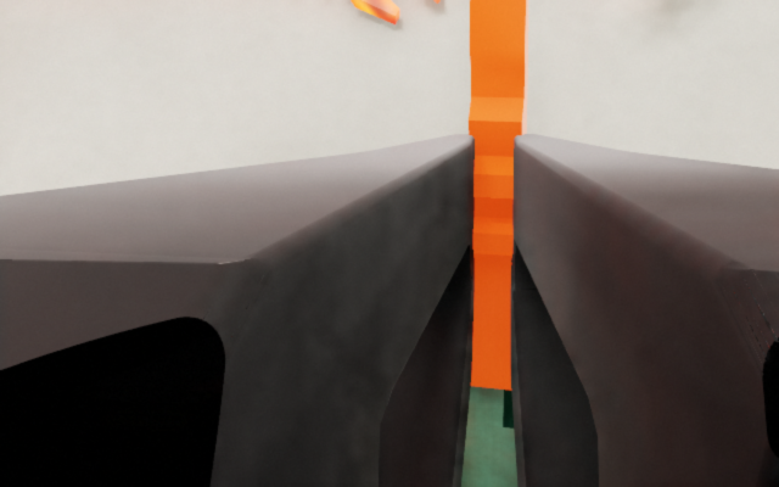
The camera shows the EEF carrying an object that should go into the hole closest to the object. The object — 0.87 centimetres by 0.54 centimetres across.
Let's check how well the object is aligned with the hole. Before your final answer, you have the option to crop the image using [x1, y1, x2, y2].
[290, 47, 730, 487]
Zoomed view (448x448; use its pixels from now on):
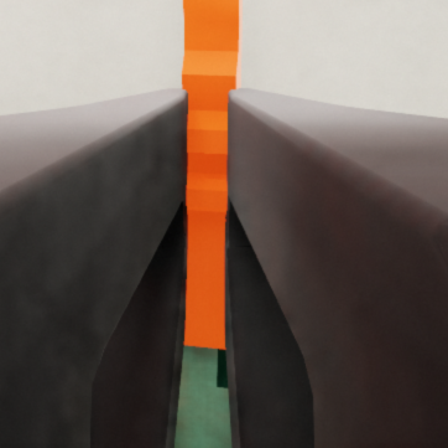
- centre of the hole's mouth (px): (253, 360)
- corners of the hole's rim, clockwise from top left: (218, 329), (286, 336), (291, 395), (216, 387)
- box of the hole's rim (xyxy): [216, 329, 291, 395]
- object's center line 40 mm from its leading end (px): (211, 1)
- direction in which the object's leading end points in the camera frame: [0.04, 0.90, 0.43]
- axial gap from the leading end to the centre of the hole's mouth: 1.9 mm
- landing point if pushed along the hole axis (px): (205, 356)
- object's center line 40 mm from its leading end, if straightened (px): (242, 1)
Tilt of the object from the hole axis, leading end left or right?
right
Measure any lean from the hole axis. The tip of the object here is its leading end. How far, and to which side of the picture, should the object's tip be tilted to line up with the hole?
4.2° to the left
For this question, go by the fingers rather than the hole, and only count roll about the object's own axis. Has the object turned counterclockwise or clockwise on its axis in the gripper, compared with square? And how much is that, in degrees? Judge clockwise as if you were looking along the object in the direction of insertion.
clockwise, 6.9 degrees
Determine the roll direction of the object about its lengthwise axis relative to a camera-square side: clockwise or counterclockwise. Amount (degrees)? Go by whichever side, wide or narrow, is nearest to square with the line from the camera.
clockwise, 6.9 degrees
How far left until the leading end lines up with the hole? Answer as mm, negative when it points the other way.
-5.5
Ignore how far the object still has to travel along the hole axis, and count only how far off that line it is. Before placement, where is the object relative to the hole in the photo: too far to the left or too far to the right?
It's too far to the left.
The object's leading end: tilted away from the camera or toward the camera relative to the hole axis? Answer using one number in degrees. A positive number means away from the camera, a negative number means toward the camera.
1.1
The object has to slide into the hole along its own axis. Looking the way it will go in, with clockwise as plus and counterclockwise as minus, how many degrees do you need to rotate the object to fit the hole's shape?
-5.5°
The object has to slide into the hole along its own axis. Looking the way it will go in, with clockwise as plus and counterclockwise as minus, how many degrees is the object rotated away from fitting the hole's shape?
+5.5°
